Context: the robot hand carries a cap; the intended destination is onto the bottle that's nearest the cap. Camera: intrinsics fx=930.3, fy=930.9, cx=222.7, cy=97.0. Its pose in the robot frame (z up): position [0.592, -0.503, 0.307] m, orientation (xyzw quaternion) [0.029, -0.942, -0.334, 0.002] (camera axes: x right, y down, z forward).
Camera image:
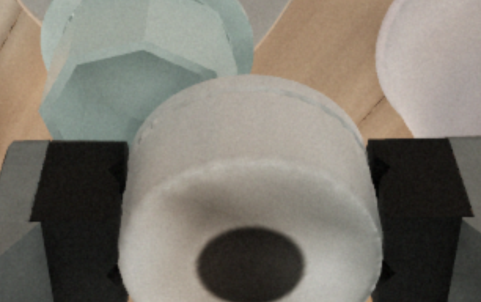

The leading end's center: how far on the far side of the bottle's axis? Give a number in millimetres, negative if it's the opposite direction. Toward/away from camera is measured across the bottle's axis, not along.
+4.2
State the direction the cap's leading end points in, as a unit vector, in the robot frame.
[0.01, 0.08, -1.00]
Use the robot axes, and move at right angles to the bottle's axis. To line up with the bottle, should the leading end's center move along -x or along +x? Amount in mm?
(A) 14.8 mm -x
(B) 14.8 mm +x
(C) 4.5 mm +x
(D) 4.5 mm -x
B
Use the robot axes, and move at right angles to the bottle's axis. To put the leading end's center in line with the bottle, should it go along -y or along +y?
-y
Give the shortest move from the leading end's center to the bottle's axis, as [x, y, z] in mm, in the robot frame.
[14.8, -4.3, 0.0]
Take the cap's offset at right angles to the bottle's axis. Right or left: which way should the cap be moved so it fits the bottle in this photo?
left
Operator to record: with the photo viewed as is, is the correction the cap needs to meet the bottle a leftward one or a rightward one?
Leftward
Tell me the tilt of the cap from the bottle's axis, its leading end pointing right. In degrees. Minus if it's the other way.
-1
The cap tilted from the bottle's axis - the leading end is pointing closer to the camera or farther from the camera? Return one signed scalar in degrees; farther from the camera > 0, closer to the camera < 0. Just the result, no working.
+4
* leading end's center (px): (247, 172)
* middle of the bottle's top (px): (138, 120)
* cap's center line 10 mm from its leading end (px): (249, 224)
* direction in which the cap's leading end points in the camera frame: [0.00, -0.57, 0.82]
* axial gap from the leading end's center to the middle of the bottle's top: 4.4 mm
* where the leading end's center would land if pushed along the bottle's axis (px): (247, 149)
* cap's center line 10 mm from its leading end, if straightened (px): (247, 228)
